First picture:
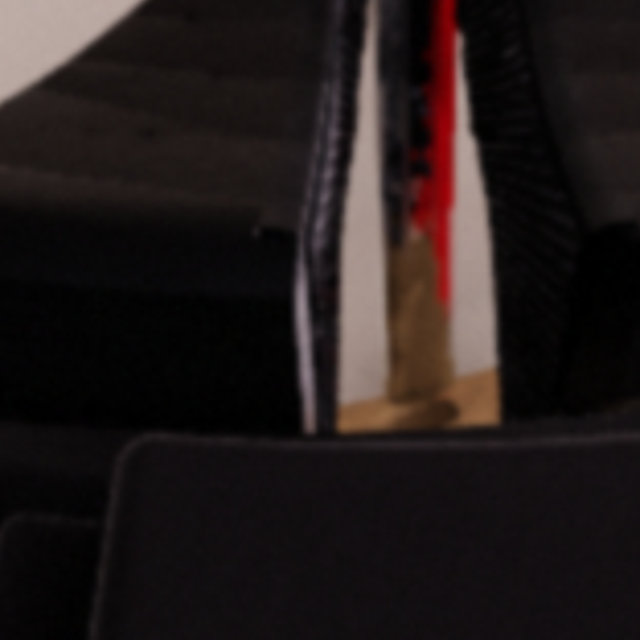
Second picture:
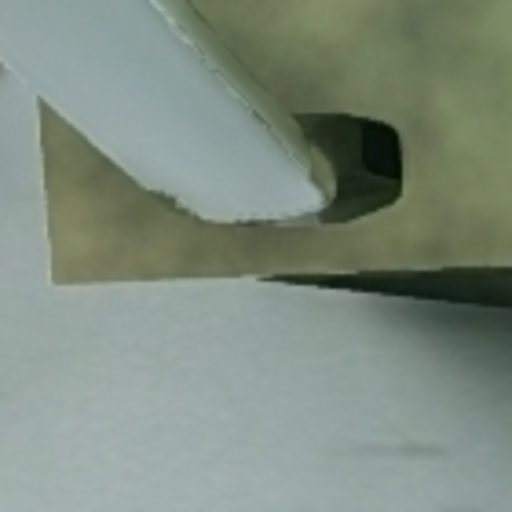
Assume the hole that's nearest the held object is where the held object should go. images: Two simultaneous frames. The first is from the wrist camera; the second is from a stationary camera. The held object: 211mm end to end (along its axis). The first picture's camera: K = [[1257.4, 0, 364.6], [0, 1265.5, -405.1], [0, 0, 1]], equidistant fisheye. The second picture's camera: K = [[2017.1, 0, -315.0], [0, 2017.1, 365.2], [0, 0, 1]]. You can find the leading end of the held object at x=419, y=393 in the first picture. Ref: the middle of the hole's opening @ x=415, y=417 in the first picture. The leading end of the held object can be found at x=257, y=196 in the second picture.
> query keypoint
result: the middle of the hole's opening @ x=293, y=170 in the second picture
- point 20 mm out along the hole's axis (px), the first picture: x=413, y=326
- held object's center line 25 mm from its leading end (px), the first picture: x=419, y=315
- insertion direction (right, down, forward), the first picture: [0.03, 0.99, 0.13]
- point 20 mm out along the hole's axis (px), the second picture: x=183, y=195
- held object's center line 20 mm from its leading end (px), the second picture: x=171, y=113
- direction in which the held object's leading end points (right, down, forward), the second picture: [0.49, 0.16, 0.86]
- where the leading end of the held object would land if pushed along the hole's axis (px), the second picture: x=277, y=191
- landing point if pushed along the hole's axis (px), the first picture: x=419, y=410
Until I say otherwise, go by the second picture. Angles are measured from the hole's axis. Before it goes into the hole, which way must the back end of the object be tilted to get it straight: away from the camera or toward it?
The back end must be tilted 8.6° away from the camera.
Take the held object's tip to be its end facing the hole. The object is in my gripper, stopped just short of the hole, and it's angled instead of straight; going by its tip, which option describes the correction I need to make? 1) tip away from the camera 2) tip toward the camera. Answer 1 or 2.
2
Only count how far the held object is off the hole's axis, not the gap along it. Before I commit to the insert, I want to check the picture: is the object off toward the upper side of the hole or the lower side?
It's off toward the lower side in the picture.
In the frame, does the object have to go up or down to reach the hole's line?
It has to go up in the frame.
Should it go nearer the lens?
Yes
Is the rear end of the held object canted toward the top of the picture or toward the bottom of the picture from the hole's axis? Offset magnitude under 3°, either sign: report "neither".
up
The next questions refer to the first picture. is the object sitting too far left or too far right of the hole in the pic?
too far right
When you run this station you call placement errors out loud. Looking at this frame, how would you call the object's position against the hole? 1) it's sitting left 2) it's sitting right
2
